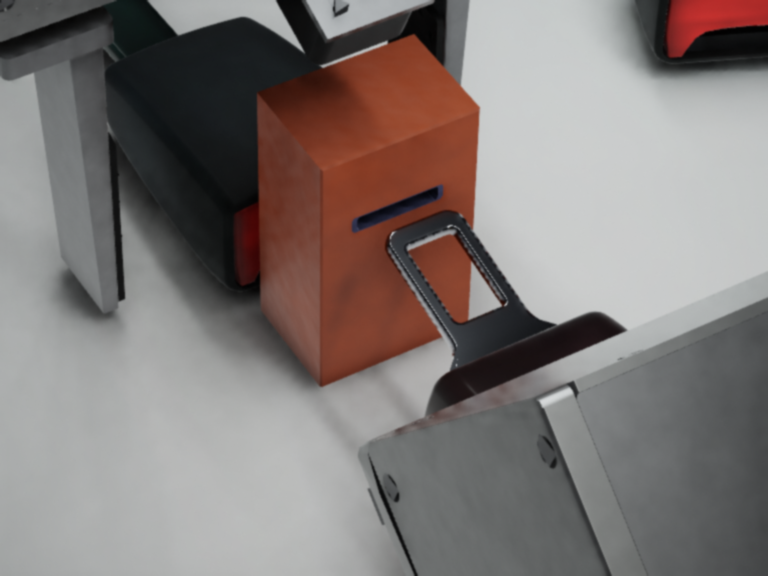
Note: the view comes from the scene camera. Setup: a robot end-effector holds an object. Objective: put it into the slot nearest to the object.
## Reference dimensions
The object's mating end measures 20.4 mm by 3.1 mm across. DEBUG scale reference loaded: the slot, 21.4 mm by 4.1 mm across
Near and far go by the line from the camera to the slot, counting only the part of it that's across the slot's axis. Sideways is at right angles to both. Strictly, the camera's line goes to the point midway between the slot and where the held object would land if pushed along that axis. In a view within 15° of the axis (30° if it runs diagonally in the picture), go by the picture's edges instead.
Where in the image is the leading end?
[416, 222]

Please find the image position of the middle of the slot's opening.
[397, 208]

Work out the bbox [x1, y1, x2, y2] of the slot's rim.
[357, 186, 438, 231]

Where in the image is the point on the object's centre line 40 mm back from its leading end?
[507, 357]

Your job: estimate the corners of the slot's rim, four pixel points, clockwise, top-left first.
[357, 218], [438, 186], [437, 199], [357, 231]

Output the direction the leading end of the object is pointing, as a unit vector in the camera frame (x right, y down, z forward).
[-0.50, -0.76, 0.43]

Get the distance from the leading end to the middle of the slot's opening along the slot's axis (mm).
7.5 mm

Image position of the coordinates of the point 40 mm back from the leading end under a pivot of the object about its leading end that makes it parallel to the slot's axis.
[510, 333]

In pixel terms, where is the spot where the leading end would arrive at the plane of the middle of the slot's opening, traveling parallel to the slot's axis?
[400, 202]

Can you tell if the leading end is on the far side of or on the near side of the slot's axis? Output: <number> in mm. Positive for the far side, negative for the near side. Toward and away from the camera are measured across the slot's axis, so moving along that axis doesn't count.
-1.1

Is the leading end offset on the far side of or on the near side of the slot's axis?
near side

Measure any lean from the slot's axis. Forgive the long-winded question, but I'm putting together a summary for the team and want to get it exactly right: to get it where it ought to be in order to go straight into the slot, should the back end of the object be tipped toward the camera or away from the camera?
Toward

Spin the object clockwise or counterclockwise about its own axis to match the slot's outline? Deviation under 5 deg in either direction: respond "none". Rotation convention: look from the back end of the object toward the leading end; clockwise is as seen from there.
none
